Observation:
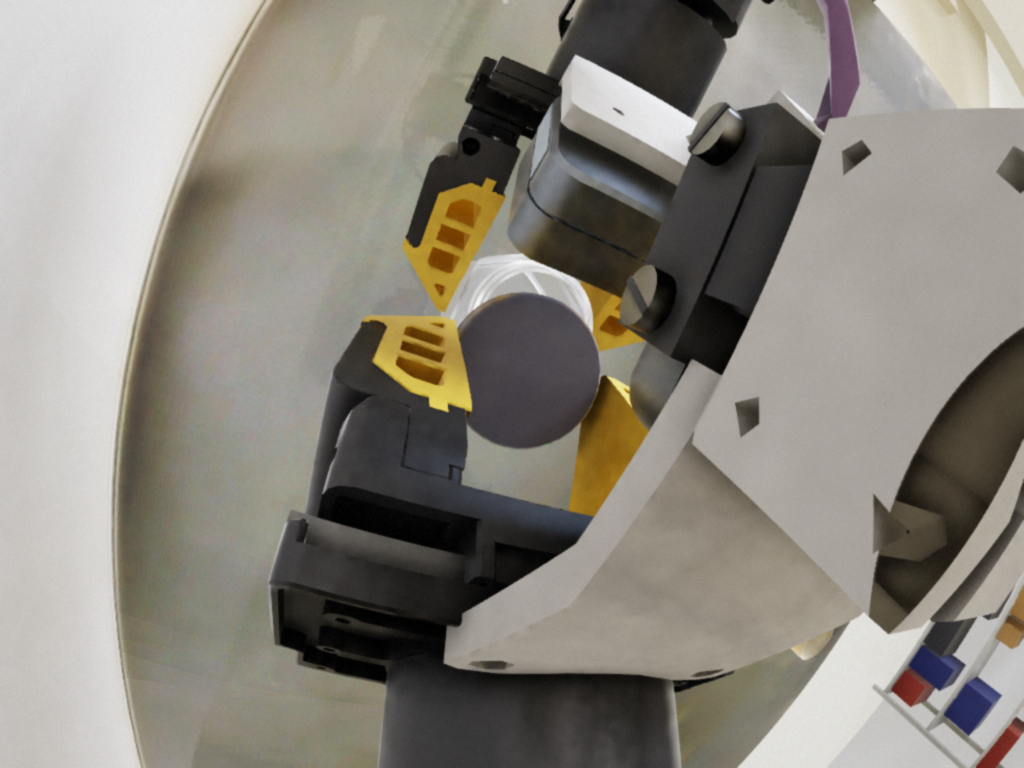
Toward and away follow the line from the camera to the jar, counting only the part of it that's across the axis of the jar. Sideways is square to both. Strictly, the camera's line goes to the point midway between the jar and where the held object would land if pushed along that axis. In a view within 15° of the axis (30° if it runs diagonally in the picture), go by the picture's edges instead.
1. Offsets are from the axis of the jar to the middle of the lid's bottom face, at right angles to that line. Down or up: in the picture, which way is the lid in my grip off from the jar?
down
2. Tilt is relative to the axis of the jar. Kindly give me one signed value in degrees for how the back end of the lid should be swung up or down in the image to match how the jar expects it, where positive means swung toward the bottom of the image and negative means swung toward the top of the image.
+3°
